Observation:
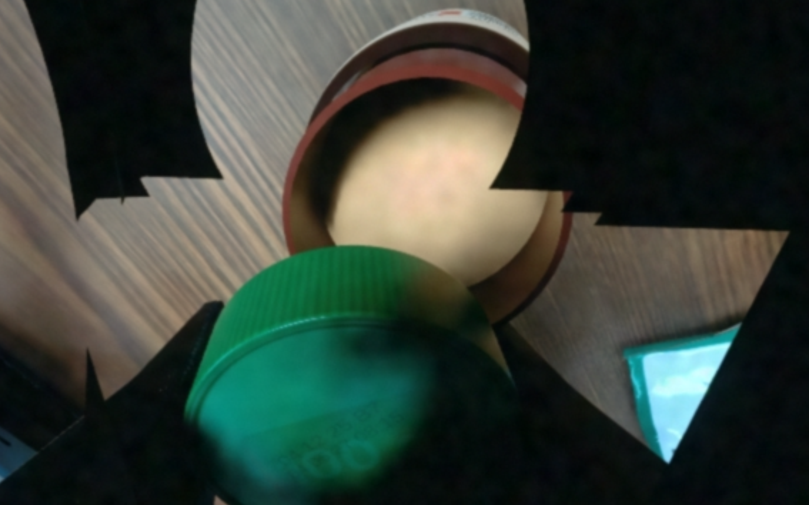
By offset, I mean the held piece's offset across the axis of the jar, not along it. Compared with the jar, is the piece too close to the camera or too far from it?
Too far

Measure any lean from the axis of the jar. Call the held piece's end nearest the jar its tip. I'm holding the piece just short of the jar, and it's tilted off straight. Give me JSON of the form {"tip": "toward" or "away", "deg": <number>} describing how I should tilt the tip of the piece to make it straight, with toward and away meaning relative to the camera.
{"tip": "toward", "deg": 4}

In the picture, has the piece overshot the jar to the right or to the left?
It has overshot to the left.

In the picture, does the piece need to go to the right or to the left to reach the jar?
It needs to go to the right.

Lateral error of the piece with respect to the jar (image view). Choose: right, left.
Left

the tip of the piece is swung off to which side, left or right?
left
